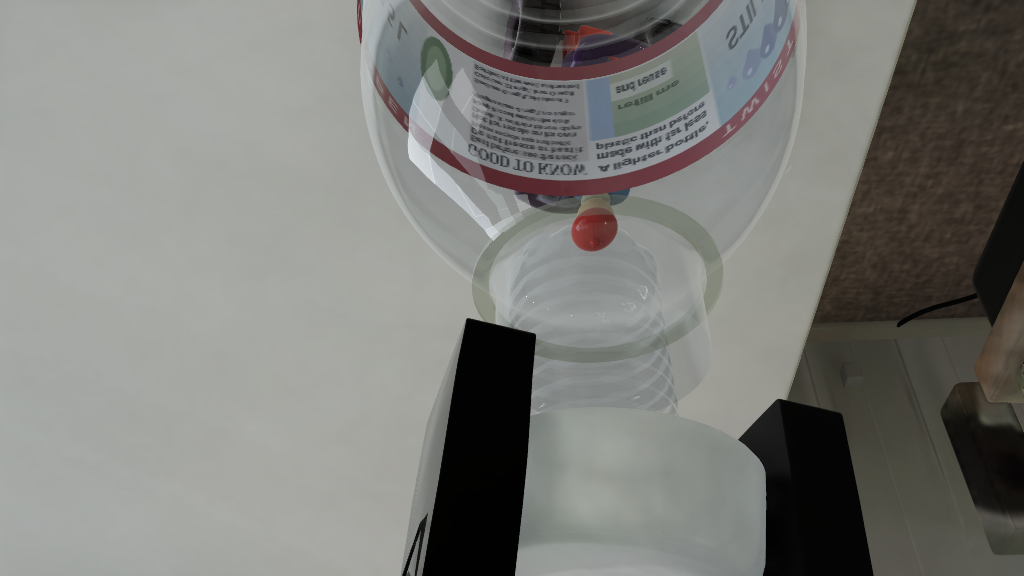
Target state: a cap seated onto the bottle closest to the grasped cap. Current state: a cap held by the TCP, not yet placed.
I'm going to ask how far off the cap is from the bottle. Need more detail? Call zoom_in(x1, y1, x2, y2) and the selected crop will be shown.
zoom_in(400, 126, 850, 576)
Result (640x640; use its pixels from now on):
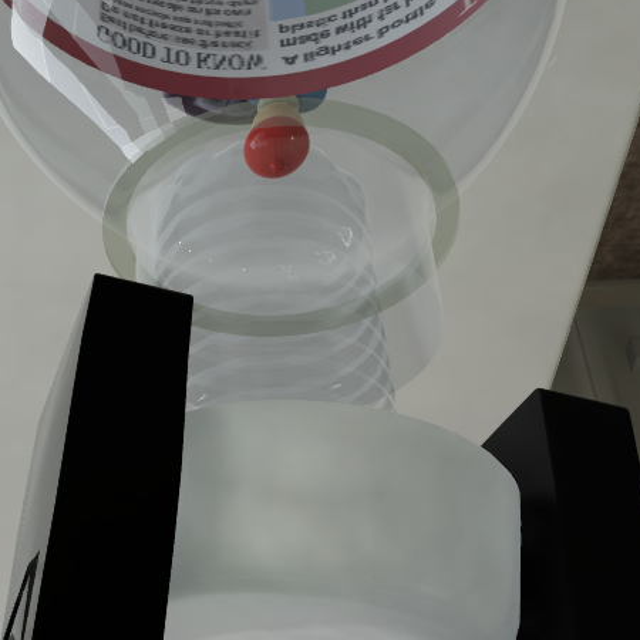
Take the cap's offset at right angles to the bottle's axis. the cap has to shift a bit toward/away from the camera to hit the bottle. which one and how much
toward, 6.9 mm
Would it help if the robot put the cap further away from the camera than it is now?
No
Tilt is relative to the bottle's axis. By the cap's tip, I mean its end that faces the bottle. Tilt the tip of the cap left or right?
Left
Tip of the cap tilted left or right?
Right
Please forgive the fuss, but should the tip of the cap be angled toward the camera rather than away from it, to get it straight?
No
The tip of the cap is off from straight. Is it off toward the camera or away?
toward
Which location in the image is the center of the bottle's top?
(288, 339)
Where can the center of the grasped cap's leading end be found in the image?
(316, 483)
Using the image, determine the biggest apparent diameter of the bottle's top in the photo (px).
310
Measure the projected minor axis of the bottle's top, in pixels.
180
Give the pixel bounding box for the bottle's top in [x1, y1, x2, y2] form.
[136, 241, 446, 420]
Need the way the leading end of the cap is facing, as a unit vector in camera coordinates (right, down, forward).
[0.13, -0.83, 0.54]
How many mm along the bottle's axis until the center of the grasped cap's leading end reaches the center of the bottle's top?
8.0 mm
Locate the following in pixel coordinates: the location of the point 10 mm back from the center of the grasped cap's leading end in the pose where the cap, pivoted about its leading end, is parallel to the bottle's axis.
(328, 615)
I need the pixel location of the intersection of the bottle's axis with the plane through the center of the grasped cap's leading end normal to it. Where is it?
(297, 434)
